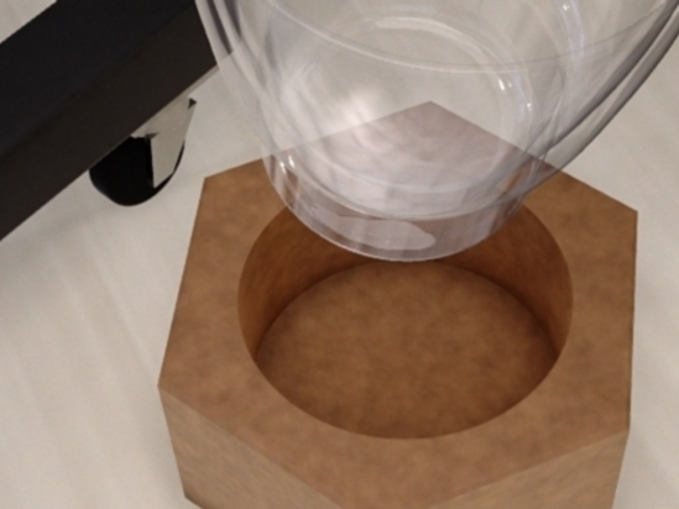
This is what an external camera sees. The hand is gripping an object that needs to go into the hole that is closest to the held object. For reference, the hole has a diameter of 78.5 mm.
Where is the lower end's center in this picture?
[400, 135]
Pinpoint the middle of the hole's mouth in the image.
[404, 294]
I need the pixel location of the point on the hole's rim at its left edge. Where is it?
[237, 295]
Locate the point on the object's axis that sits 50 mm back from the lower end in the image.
[424, 6]
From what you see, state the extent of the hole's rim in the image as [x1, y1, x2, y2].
[238, 165, 573, 438]
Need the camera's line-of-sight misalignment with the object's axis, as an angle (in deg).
29°
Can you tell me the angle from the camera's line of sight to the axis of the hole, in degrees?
35°
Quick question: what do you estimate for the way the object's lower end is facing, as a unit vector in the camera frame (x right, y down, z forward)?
[-0.05, 0.36, 0.93]
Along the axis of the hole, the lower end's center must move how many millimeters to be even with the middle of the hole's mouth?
41.4 mm
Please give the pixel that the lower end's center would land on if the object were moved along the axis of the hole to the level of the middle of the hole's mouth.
[401, 249]
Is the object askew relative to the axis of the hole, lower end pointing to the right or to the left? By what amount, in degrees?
left, 5°
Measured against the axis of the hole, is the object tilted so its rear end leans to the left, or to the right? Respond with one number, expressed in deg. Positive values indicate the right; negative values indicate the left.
5
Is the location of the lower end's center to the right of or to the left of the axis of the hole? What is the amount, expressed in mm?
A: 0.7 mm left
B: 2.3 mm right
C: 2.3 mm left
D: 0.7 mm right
A
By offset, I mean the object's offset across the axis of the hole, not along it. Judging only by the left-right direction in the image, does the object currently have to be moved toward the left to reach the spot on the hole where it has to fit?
No
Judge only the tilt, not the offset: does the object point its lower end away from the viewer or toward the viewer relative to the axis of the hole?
away
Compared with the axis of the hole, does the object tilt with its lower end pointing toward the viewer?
no
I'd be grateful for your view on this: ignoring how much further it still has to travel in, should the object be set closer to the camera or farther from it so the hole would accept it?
closer
